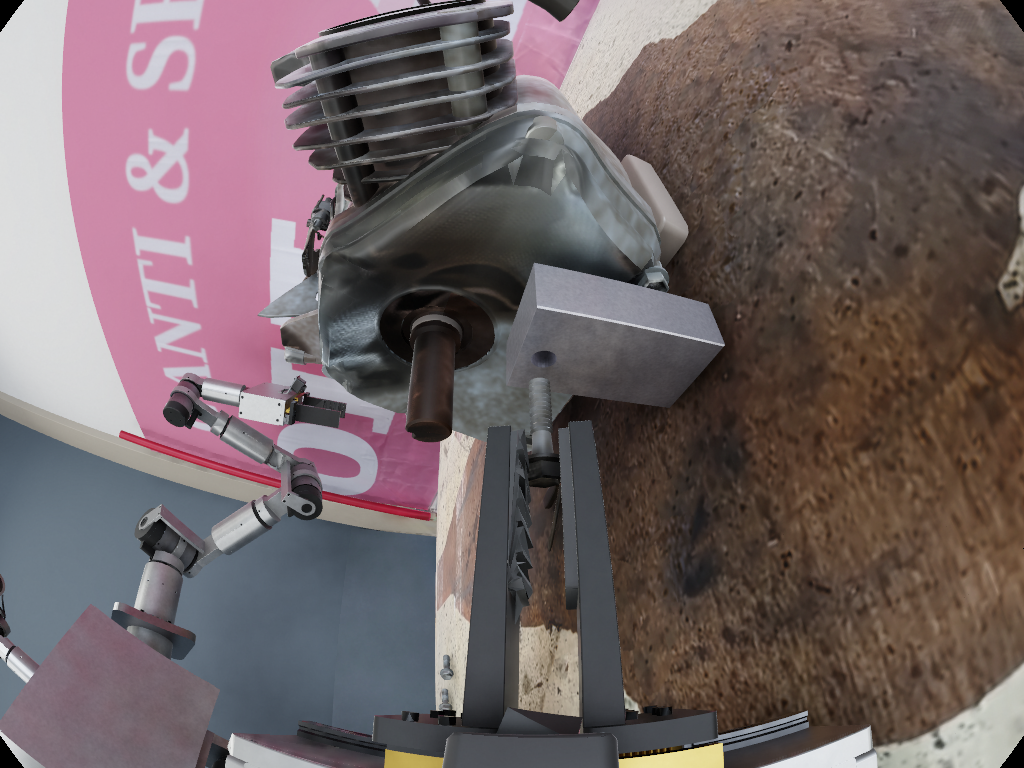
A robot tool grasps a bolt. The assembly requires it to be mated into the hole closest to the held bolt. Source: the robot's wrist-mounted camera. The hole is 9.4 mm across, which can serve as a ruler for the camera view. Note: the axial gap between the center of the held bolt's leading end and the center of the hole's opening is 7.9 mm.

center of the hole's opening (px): x=543, y=359
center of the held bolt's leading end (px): x=539, y=383
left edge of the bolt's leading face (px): x=528, y=384
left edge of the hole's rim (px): x=530, y=360
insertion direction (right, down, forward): [0.00, -0.81, 0.59]
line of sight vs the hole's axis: 51 deg
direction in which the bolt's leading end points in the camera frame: [-0.01, -0.85, 0.53]
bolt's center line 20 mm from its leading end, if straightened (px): x=541, y=432
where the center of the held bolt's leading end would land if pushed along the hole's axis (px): x=538, y=366
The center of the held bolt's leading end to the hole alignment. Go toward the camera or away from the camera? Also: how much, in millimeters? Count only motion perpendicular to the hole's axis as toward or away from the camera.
3.9 mm toward
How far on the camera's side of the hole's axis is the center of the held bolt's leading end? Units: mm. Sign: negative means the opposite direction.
-3.9
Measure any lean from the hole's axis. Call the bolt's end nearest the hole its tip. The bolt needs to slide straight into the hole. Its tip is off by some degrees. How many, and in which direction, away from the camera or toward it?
4 degrees, toward the camera.
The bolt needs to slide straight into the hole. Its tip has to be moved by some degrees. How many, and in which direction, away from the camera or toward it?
4 degrees, away from the camera.
